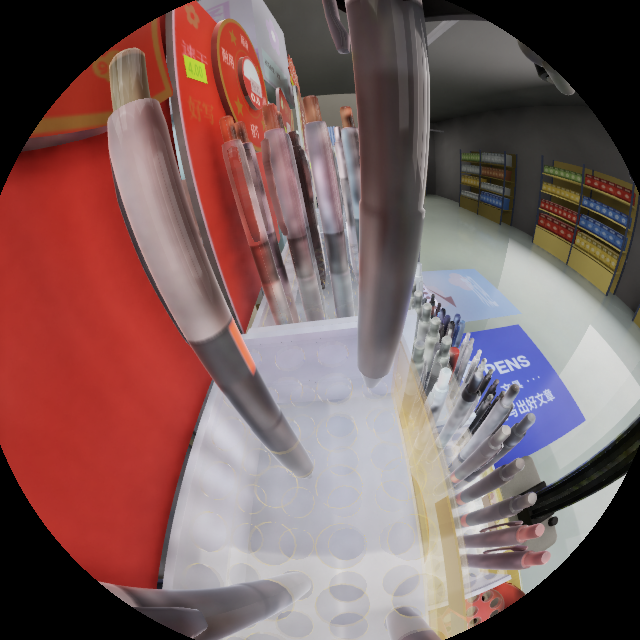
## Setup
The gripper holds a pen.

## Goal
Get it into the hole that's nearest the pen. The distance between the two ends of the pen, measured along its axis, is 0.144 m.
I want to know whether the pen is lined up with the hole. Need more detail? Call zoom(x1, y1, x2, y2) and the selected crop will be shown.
zoom(290, 320, 430, 460)
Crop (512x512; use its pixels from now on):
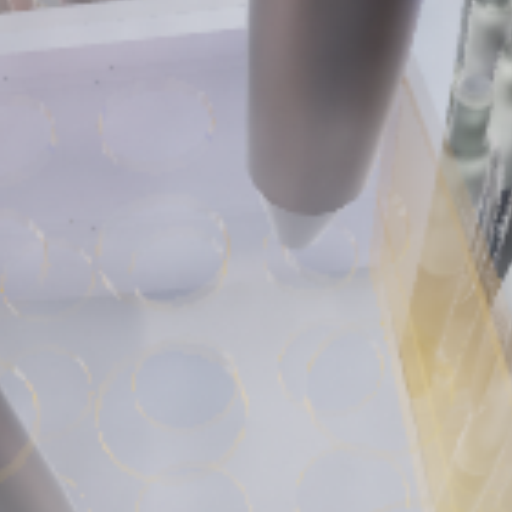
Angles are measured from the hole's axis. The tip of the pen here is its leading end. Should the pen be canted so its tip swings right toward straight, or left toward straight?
Right
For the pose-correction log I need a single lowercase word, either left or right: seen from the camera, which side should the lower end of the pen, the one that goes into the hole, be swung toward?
right
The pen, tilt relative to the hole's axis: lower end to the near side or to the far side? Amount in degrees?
10° to the far side
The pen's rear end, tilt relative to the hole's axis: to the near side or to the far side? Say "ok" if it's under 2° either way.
Near side
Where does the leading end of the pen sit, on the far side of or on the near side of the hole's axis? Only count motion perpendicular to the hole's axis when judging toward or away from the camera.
Near side
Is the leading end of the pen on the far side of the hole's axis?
No
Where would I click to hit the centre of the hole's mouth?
(345, 223)
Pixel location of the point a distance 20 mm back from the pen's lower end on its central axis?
(318, 107)
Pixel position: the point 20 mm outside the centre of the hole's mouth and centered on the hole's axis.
(362, 66)
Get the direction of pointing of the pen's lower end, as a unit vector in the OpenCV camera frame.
[0.09, 0.68, 0.73]
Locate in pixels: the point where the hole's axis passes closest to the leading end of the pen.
(347, 207)
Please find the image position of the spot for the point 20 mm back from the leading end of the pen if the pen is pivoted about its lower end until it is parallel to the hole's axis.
(302, 72)
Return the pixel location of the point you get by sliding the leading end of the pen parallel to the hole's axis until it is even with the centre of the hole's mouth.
(294, 251)
